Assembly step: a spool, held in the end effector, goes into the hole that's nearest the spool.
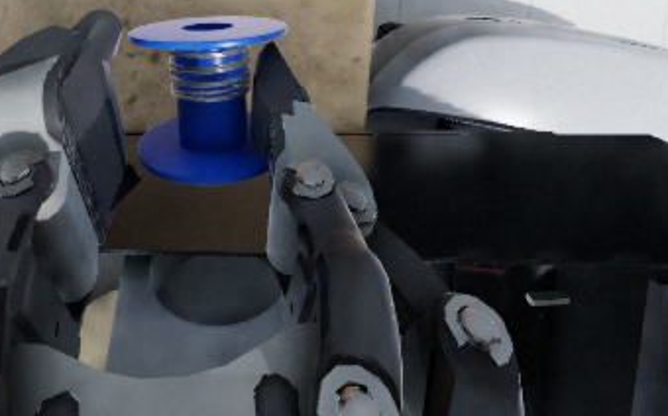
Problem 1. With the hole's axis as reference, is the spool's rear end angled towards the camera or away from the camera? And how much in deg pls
Towards, 1°
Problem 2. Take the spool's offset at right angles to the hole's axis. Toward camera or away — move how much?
9.1 mm away from the camera.
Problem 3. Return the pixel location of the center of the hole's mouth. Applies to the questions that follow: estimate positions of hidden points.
[219, 260]
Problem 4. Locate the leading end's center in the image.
[214, 143]
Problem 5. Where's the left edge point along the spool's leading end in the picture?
[138, 148]
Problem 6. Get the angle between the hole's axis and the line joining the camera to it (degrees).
50°
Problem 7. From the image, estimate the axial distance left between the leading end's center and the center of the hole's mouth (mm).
49.4 mm
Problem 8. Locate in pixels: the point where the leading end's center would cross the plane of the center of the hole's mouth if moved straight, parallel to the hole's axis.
[220, 281]
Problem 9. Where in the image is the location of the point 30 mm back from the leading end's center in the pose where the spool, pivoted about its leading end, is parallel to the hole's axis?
[209, 51]
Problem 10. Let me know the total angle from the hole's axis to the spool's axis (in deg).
1°
